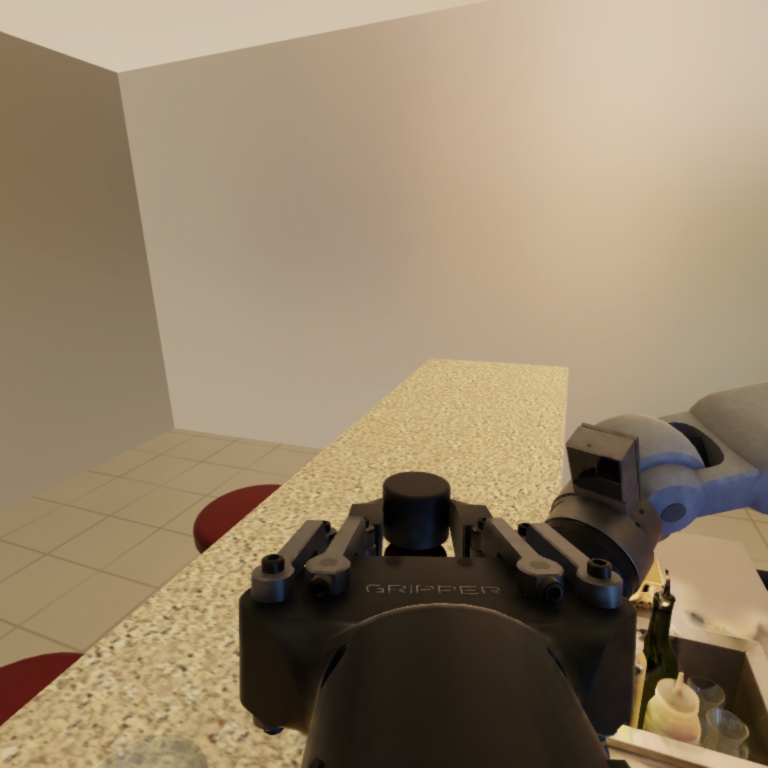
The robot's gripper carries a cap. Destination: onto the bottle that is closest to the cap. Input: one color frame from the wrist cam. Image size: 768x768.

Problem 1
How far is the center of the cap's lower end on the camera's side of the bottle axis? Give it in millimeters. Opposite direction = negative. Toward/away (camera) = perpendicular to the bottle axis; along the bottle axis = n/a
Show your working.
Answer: Bottom at (415, 531), bottle at (415, 553)
Gap along the axis ≈ 3.0 mm
Pushed straight on, it lands at (415, 537)
Its miss has a component of 16.2 px away from the camera
Scale that way ≈ 1.34 px/mm
Offset = 16.2 / 1.34 = 12.1 mm
Answer: -12.1
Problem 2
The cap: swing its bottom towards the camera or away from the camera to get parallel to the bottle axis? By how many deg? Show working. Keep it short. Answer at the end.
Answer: If it were straight, the cap would be seen about 56° from end-on
It's seen about 61° from end-on
Its rear end leans 61 - 56 = 5° away from the camera, so its bottom points towards the camera
Answer: away, 5°
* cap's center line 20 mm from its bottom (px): (416, 491)
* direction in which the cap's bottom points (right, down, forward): [-0.01, 0.98, 0.20]
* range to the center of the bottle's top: 22.6 cm
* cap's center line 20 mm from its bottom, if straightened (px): (415, 493)
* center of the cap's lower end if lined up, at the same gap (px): (415, 547)
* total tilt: 5°
